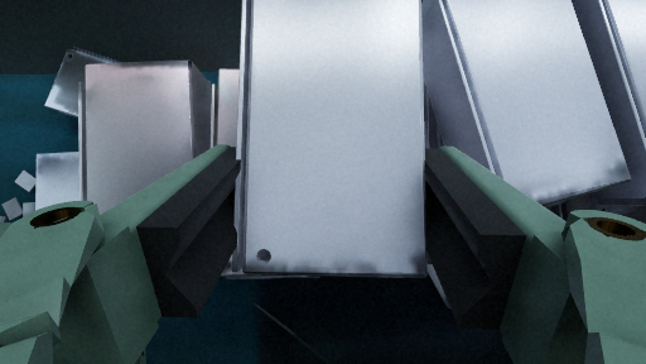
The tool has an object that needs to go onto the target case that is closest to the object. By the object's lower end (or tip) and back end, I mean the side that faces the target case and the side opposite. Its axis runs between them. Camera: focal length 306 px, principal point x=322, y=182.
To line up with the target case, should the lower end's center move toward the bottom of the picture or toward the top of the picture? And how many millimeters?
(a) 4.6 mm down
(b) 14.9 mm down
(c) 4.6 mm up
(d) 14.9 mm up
c
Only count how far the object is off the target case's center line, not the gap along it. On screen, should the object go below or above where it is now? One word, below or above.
above
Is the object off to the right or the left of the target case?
It's off to the left.
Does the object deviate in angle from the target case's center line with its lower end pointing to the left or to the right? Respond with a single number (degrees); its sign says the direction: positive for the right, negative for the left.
5
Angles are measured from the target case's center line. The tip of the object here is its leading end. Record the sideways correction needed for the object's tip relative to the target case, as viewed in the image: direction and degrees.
Left, 5°
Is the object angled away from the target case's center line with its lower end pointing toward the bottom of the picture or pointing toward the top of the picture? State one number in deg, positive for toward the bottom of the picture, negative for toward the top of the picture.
1
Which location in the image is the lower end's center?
x=332, y=130
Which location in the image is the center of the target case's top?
x=378, y=136
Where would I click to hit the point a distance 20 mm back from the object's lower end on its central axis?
x=330, y=114
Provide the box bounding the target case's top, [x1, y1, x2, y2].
[326, 37, 431, 240]
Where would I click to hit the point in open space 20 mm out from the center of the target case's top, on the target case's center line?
x=388, y=125
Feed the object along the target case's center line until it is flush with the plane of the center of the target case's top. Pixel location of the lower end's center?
x=329, y=145
